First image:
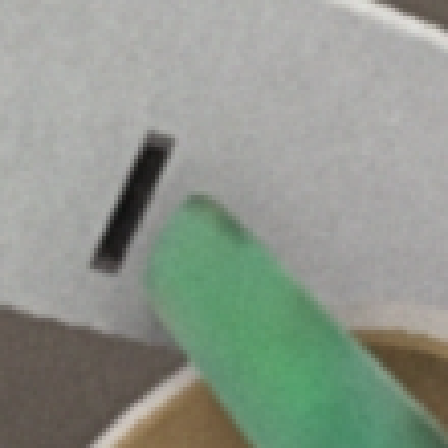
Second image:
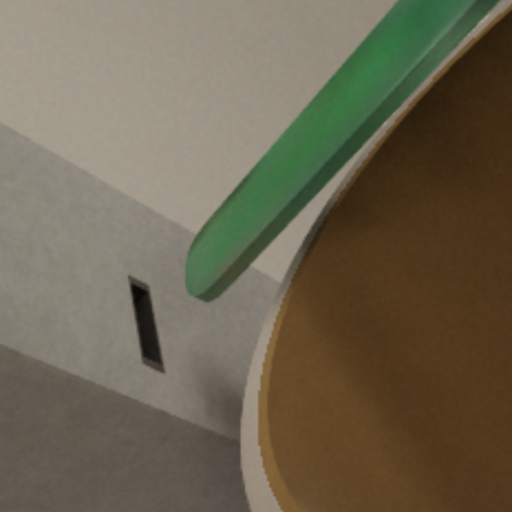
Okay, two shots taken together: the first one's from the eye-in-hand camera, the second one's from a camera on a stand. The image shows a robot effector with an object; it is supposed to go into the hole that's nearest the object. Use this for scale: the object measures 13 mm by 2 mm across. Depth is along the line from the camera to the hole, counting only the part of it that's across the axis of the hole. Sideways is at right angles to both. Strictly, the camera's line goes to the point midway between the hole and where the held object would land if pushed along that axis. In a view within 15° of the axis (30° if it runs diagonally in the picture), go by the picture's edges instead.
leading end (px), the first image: (169, 234)
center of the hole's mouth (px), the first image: (132, 203)
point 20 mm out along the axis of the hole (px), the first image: (208, 276)
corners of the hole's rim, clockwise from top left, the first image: (145, 142), (169, 150), (119, 262), (95, 256)
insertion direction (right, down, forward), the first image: [-0.39, -0.26, 0.88]
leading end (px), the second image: (190, 282)
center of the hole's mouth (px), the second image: (145, 322)
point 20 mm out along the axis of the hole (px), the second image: (243, 230)
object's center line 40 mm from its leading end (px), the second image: (400, 50)
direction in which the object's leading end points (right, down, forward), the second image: [-0.57, 0.61, 0.55]
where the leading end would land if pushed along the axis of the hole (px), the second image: (148, 322)
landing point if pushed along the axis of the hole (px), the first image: (136, 202)
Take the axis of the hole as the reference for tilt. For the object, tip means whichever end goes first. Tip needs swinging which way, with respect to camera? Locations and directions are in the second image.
Toward the camera.
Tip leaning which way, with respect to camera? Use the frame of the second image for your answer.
Away from the camera.
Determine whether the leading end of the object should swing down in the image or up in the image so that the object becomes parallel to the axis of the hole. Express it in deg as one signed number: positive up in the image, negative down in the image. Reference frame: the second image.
+4.1
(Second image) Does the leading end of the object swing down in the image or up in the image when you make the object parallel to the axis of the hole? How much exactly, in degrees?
up, 4.1°
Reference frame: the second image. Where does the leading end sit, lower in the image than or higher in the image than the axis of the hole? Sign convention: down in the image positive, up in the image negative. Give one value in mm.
+0.2
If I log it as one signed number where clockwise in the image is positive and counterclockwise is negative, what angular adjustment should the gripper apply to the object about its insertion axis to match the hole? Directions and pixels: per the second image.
-6.8°
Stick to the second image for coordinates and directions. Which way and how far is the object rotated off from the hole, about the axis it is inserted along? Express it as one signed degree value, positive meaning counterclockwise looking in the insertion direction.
-6.8°
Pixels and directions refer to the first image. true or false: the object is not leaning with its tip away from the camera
false
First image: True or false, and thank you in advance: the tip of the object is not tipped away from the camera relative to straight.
False
